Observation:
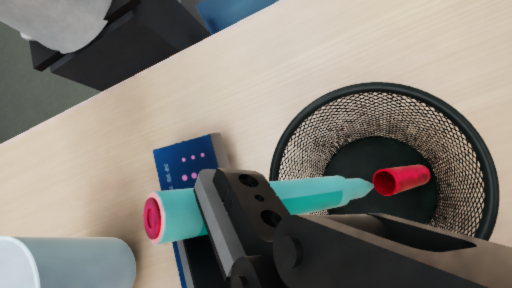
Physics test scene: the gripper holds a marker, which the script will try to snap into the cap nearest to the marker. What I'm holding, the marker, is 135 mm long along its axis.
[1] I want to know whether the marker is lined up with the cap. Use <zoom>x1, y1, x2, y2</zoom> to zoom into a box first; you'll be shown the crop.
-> <zoom>340, 130, 440, 230</zoom>
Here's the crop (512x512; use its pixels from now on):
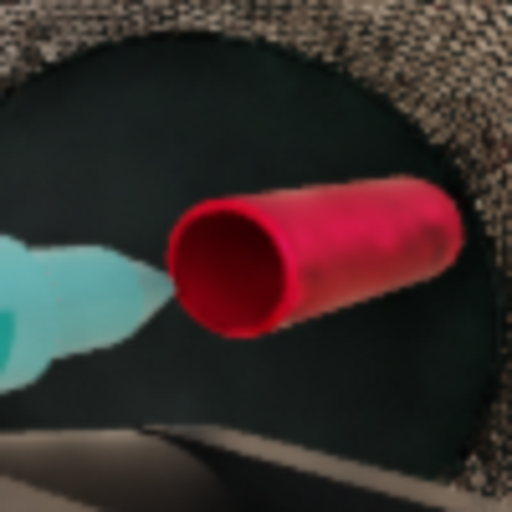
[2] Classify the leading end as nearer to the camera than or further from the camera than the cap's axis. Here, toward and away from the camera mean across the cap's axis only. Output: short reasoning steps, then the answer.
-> Leading end at [163, 286], cap at [227, 268]
Gap along the axis ≈ 6.0 mm
Pushed straight in, it lands at [192, 279]
Its miss has a component of 36.5 px further from the camera
Scale that way ≈ 7.47 px/mm
Offset = 36.5 / 7.47 = 4.9 mm
Final answer: Further
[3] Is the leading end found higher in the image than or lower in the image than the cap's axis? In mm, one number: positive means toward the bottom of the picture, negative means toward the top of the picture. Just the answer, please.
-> 0.3
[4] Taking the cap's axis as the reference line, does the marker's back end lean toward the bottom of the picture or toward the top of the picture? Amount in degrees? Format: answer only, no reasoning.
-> Up, 2°
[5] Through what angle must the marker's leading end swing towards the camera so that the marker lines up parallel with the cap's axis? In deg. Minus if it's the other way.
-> 7
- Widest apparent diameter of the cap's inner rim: 122 px
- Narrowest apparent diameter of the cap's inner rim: 104 px
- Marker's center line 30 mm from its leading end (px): [21, 307]
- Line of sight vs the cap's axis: 33°
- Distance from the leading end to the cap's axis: 4.9 mm
